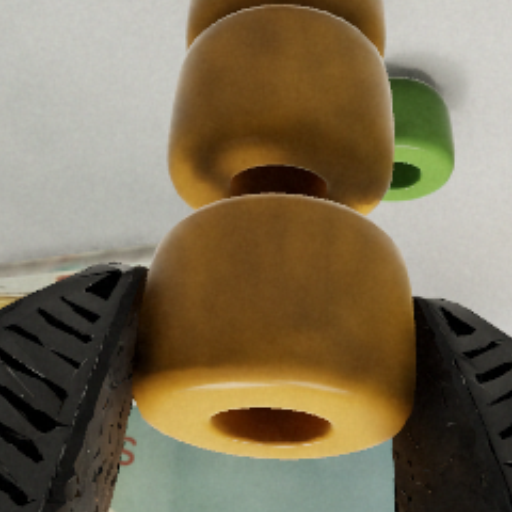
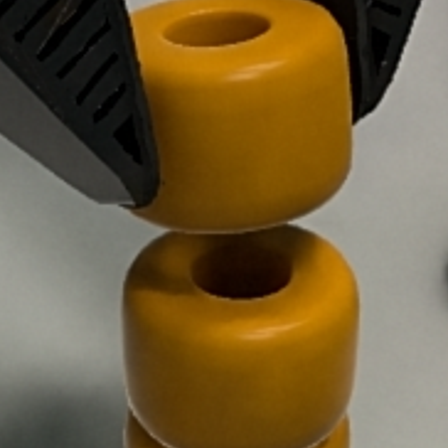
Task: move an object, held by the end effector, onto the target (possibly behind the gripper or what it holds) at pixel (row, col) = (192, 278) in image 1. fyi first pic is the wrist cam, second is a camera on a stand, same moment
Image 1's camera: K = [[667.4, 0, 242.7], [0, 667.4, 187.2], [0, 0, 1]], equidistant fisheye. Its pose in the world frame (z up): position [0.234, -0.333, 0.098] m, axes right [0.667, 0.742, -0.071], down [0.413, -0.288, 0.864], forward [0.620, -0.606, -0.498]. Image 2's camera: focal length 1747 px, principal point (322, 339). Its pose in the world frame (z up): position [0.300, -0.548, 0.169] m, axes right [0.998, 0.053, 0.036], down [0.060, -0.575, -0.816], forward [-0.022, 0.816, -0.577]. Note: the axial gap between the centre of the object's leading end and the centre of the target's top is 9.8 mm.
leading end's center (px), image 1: (280, 260)
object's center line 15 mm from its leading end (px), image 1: (273, 389)
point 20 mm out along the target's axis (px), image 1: (269, 355)
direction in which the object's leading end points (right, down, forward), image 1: [0.08, -0.79, 0.61]
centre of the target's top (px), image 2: (241, 269)
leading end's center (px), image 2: (232, 187)
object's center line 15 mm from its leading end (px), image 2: (219, 62)
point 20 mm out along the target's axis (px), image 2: (242, 115)
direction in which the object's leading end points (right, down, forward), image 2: [0.07, 0.87, 0.50]
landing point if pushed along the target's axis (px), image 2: (231, 260)
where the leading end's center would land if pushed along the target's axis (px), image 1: (284, 183)
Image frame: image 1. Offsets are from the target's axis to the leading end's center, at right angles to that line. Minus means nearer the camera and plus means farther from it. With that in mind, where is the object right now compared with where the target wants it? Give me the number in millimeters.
-2 mm
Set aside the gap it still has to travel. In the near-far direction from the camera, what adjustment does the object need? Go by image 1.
Move it farther from the camera.
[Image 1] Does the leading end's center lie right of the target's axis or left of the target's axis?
right
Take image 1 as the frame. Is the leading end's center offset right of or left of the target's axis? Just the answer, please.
right
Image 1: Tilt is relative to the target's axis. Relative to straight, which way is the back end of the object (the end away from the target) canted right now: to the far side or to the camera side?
Camera side
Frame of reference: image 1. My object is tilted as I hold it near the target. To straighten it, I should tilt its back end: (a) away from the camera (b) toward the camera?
a
